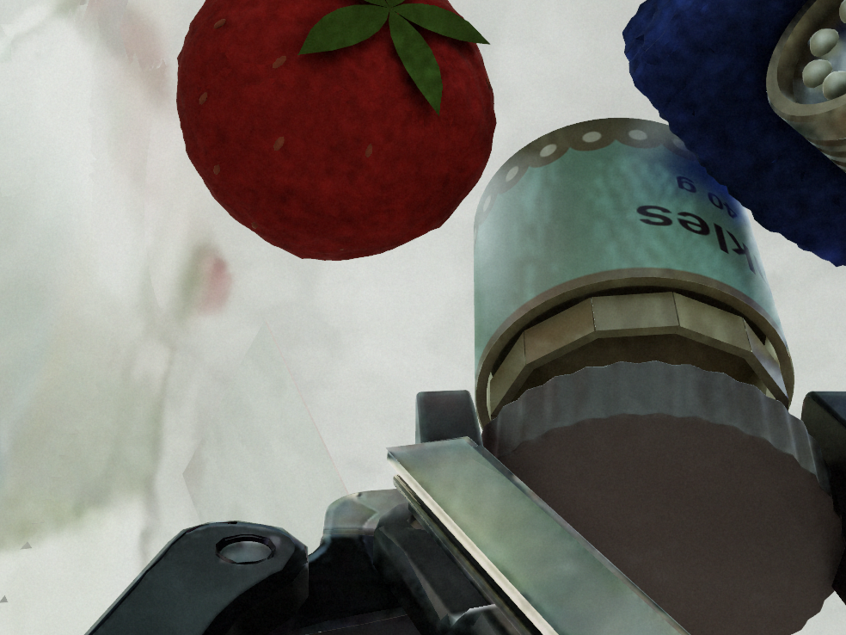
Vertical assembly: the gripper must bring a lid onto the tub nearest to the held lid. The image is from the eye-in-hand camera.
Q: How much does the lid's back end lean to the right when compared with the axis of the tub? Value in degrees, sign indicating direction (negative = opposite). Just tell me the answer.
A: -3
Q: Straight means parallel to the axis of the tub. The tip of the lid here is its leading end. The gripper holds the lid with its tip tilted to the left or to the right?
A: The tip is tilted to the right.
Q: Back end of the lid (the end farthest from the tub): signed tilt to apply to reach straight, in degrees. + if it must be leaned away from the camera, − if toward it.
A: 5°
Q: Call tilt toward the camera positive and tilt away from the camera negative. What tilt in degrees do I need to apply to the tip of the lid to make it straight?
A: +5°
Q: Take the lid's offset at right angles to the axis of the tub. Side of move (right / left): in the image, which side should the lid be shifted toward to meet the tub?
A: Right
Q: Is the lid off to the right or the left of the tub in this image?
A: The left
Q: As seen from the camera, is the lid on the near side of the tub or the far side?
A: near
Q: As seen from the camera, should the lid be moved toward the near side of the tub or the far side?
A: far
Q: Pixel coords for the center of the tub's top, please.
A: (637, 436)
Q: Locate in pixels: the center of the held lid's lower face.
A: (641, 500)
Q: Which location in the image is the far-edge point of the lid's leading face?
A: (657, 619)
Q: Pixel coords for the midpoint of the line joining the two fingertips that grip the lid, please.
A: (627, 451)
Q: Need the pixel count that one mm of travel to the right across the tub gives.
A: 7.1
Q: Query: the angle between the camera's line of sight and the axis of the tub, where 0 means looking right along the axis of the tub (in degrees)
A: 47°
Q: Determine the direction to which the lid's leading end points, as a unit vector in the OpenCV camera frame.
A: [0.15, -0.58, 0.80]
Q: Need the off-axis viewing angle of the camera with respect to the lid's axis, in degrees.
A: 45°
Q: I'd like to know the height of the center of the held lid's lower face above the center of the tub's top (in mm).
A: 13.6 mm
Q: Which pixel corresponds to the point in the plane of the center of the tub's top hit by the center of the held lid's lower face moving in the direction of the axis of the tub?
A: (630, 427)
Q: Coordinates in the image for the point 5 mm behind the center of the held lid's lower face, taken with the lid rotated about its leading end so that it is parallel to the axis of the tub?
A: (645, 530)
